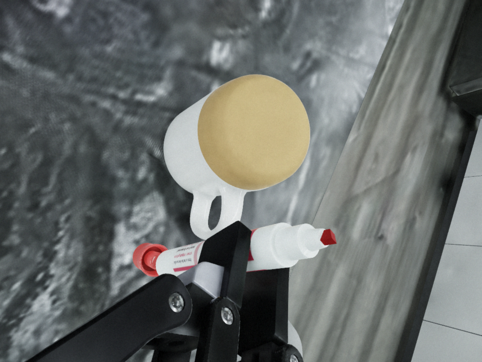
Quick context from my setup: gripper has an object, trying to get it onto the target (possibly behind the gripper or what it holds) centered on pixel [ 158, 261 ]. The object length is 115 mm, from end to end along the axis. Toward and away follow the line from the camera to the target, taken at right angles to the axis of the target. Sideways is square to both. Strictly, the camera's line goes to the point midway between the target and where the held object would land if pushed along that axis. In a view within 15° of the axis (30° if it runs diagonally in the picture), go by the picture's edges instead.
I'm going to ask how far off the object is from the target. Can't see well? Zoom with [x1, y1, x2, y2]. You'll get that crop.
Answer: [110, 210, 210, 310]
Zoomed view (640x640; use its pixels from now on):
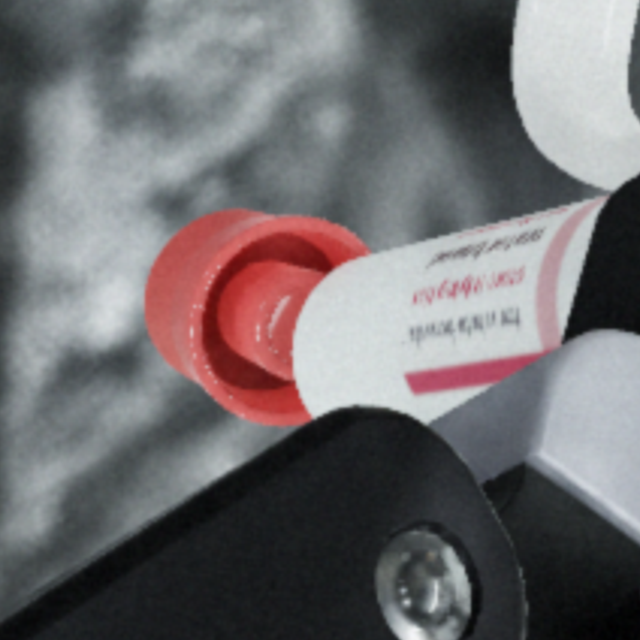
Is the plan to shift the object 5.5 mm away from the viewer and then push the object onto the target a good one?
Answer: Not yet. That move goes the wrong way. Tilt the object's tail end 14 degrees toward the bottom of the picture and 6 degrees toward the viewer, pivoting on its leading end. Shift the object 5.5 mm toward the viewer. Then guide it straight on.
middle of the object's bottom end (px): x=377, y=353
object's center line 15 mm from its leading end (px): x=464, y=337
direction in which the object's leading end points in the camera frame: [-0.63, 0.25, 0.74]
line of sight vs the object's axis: 29 degrees
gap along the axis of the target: 4.1 mm
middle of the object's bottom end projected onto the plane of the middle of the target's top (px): x=363, y=347
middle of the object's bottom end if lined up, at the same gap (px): x=320, y=332
